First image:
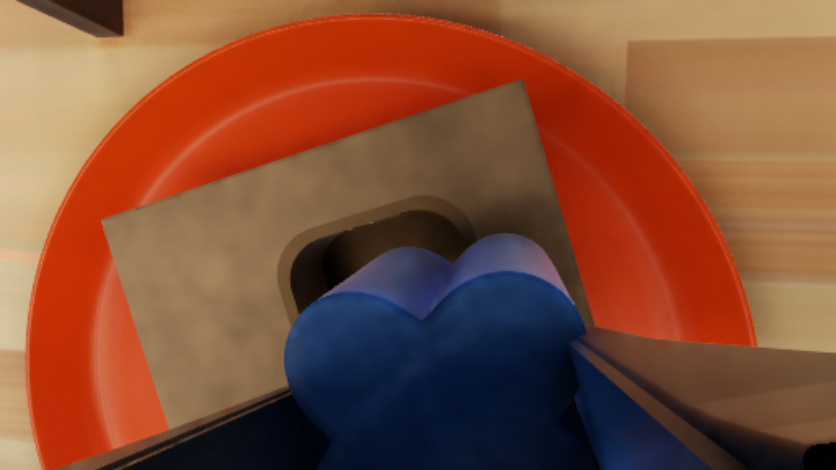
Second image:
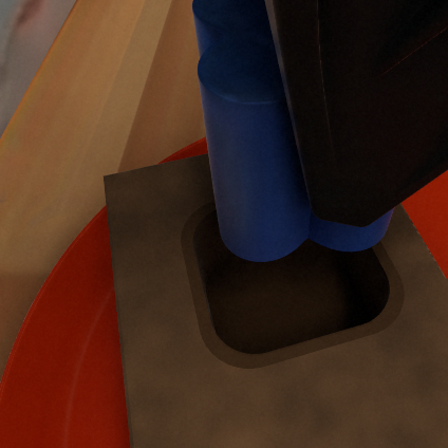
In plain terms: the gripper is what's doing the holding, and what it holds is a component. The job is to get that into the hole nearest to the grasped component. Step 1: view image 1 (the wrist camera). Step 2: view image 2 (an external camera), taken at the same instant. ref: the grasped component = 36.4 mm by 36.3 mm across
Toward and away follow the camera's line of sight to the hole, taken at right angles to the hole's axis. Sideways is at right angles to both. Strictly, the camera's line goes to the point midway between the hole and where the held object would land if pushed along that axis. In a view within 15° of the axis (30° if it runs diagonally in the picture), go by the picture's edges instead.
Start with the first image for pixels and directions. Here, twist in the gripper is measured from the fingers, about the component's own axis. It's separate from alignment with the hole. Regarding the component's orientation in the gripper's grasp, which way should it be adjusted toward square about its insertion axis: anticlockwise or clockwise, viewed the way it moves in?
Anticlockwise
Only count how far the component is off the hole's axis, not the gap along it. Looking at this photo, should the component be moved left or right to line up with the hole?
It should be moved left.
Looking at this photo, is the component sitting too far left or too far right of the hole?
It's sitting too far right.
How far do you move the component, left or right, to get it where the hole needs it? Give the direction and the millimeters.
15 mm left
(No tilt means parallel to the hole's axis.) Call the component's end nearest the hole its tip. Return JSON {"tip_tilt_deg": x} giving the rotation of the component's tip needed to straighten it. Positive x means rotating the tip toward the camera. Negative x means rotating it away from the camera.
{"tip_tilt_deg": -2}
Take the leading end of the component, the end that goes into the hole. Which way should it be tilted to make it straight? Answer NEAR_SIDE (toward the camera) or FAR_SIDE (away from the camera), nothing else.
FAR_SIDE
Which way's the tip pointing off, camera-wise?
Toward the camera.
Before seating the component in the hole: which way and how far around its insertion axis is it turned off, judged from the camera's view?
clockwise 9°
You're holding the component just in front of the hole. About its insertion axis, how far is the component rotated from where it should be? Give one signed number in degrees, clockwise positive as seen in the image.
+9°
